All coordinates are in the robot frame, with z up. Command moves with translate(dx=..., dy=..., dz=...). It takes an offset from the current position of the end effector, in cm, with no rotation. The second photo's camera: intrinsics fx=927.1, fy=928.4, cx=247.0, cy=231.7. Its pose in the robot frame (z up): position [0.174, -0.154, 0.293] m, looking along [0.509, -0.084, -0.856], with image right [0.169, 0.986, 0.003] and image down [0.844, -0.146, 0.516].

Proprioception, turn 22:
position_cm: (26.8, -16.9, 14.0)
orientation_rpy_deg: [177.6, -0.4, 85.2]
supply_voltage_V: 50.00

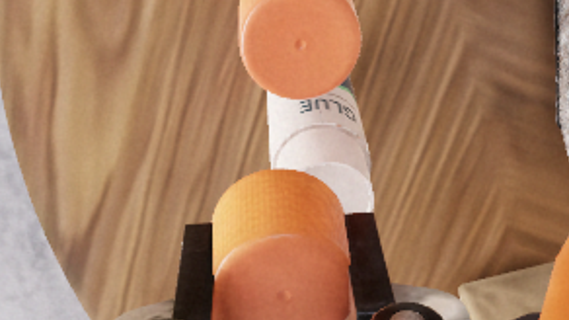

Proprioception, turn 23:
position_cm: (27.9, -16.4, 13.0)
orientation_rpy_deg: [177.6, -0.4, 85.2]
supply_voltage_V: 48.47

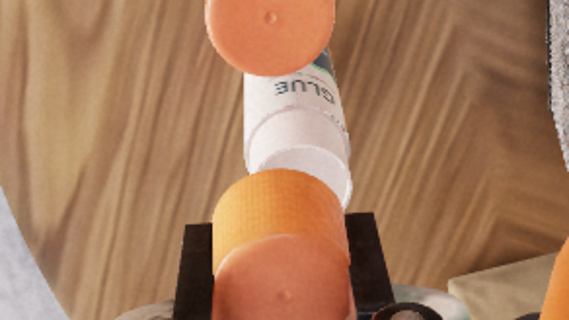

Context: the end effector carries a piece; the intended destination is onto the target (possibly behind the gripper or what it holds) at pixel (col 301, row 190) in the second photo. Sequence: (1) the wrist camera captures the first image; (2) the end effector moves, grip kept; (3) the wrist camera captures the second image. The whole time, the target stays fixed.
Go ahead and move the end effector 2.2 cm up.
translate(dx=0.0, dy=0.0, dz=2.2)
